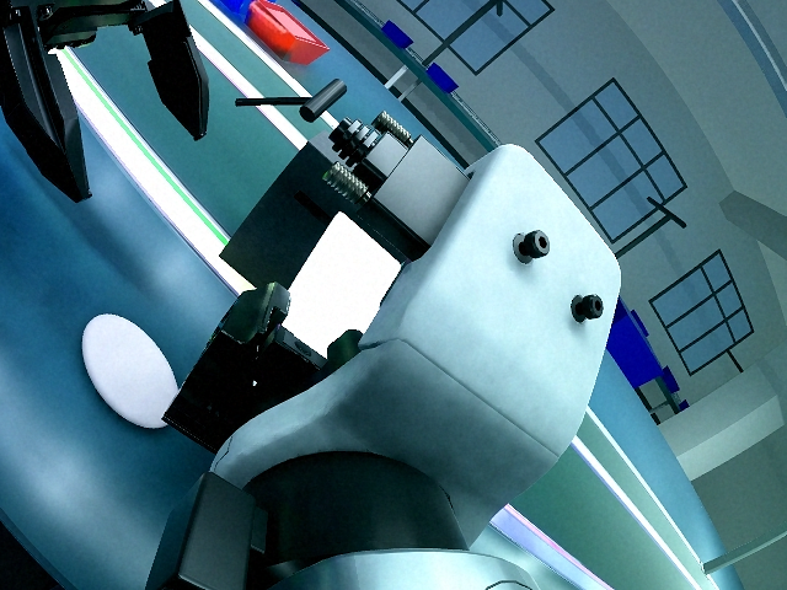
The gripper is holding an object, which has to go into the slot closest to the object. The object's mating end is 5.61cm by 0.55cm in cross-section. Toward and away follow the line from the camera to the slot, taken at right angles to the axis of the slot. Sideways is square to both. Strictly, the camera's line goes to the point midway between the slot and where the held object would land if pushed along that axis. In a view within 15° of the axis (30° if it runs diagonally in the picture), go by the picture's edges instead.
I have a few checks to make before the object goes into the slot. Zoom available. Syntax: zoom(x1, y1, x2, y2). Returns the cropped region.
zoom(250, 120, 510, 380)
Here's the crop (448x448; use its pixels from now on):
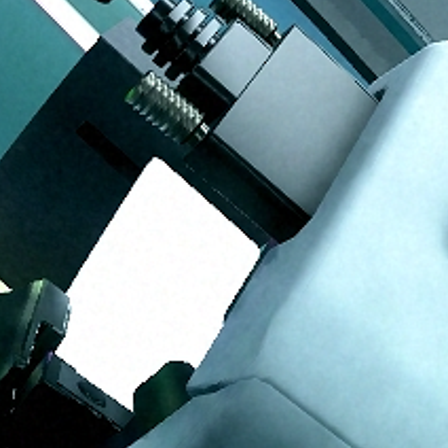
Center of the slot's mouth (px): [133, 174]
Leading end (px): [205, 206]
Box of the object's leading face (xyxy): [149, 156, 259, 254]
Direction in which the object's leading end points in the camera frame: [0.13, -0.55, 0.83]
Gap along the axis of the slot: 0.8 cm
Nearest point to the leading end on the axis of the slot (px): [127, 182]
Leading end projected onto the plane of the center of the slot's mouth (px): [208, 197]
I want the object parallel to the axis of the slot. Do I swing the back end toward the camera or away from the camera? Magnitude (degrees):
0 degrees
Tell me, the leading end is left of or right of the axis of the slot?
Right
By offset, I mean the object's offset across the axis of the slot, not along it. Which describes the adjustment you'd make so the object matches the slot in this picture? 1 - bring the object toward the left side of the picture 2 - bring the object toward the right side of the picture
1
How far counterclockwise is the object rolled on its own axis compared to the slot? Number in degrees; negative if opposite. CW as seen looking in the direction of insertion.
1
